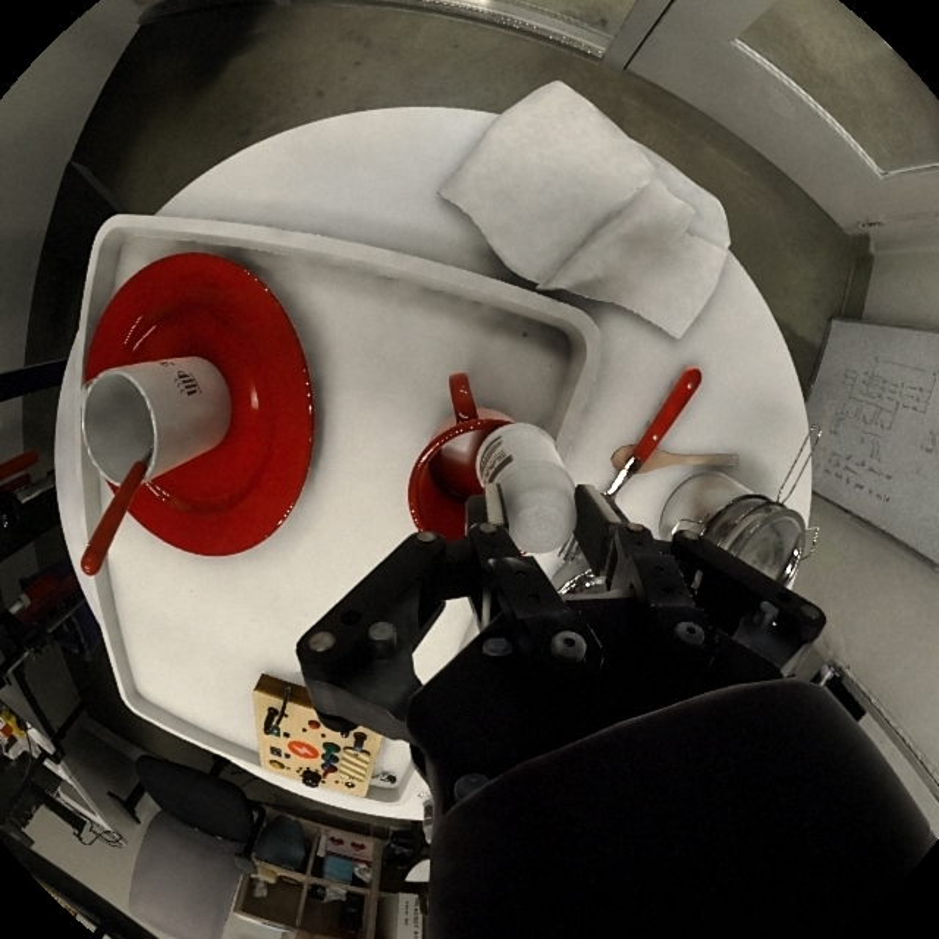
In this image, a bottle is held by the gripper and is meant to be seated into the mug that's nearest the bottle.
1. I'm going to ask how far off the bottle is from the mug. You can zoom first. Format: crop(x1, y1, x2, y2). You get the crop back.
crop(370, 280, 700, 610)
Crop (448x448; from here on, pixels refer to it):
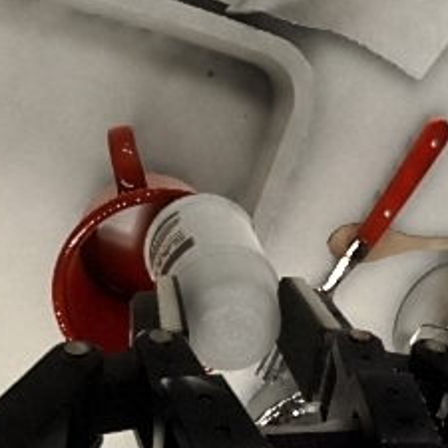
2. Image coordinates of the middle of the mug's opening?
(160, 296)
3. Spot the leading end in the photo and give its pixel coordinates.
(201, 249)
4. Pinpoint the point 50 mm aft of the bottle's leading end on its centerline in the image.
(223, 303)
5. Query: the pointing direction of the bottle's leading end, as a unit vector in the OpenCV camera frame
[-0.03, -0.35, 0.93]
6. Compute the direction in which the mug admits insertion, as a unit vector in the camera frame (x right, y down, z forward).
[-0.02, -0.31, 0.95]
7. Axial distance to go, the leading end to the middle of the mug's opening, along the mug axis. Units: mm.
8.8 mm
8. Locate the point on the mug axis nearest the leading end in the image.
(161, 304)
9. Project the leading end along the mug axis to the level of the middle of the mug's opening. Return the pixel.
(198, 243)
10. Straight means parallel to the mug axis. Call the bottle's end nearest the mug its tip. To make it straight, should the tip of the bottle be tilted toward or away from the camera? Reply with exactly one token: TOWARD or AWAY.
AWAY
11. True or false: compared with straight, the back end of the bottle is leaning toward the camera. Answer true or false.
false
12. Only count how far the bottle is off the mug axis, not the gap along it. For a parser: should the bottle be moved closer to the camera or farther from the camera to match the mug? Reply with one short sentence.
It should be moved farther from the camera.
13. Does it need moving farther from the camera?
Yes.
